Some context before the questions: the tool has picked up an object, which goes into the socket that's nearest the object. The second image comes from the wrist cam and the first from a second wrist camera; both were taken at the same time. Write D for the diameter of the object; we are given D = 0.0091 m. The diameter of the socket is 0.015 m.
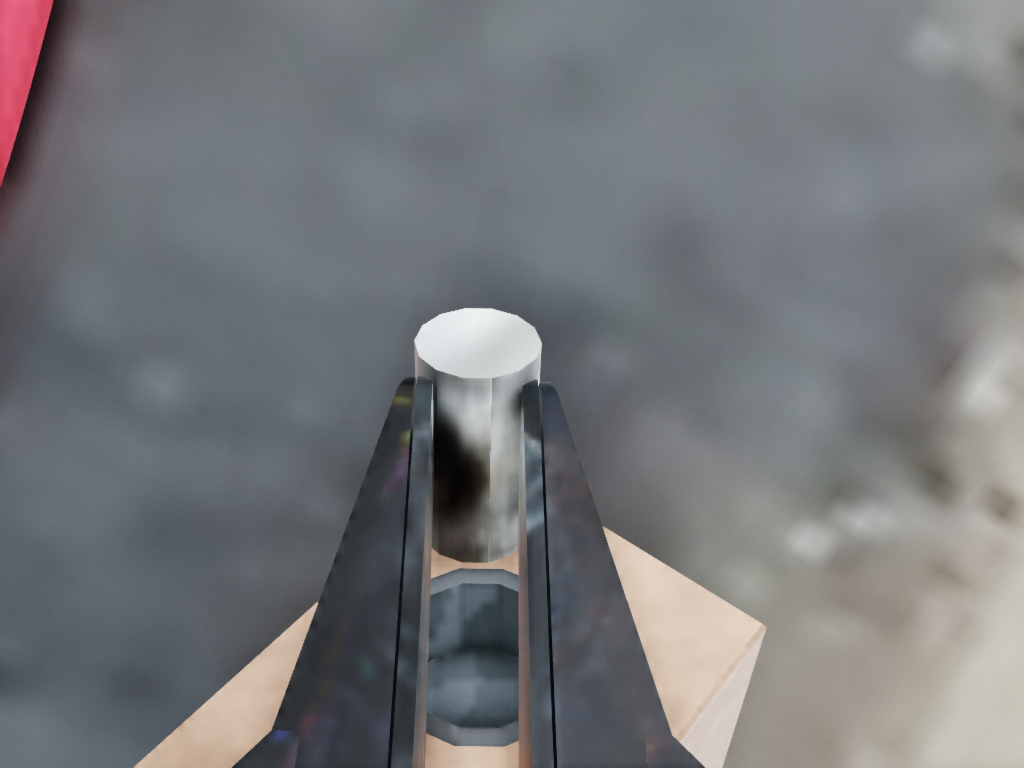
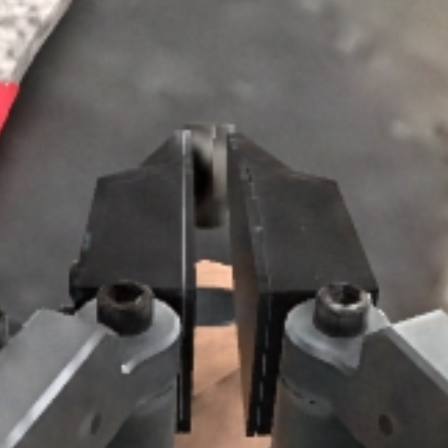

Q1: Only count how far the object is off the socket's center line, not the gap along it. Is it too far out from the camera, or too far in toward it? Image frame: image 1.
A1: Too far out from the camera, 3 mm.
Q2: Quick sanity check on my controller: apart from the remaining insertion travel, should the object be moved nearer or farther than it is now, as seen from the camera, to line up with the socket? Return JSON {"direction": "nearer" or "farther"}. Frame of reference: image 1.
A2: {"direction": "nearer"}
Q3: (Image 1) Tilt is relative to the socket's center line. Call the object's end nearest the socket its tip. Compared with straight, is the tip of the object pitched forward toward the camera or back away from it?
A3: The tip is pitched forward toward the camera.
